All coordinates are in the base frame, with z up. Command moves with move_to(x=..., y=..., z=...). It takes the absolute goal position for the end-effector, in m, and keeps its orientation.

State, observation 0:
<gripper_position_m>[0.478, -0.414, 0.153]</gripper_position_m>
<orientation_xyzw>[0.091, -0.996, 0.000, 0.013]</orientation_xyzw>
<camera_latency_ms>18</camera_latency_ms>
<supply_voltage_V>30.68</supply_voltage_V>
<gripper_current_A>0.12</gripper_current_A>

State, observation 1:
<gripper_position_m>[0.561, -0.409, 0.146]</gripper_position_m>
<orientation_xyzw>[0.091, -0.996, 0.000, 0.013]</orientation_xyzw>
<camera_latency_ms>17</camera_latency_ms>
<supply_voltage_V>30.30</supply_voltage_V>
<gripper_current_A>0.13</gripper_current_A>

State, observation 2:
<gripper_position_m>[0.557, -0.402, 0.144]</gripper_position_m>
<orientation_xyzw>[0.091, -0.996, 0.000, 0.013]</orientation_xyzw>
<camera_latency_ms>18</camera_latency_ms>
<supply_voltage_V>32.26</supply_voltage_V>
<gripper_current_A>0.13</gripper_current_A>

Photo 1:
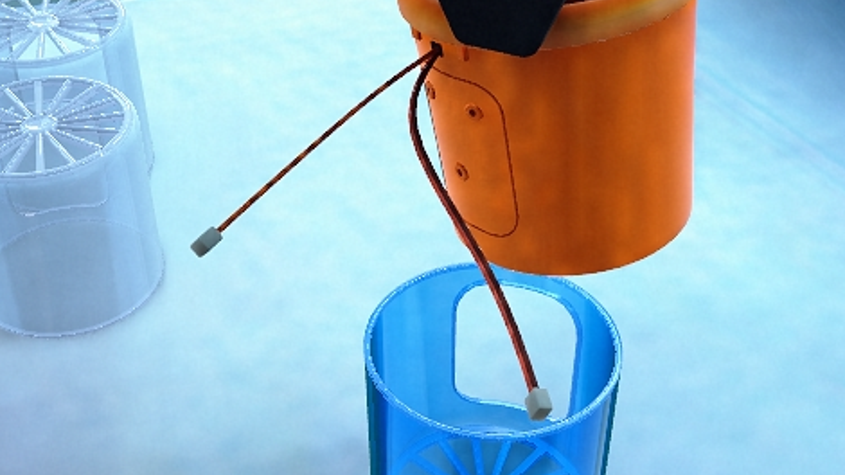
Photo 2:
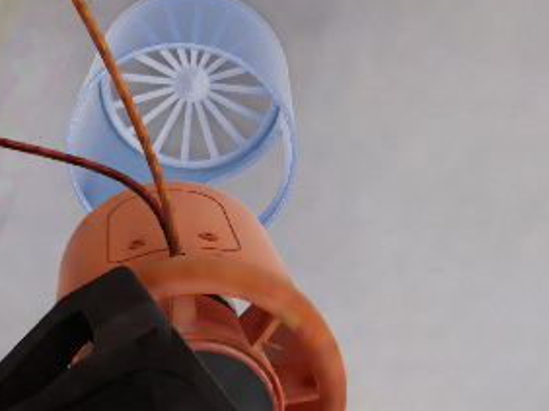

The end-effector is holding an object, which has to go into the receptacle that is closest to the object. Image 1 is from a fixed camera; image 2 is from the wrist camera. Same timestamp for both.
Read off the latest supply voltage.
32.26 V
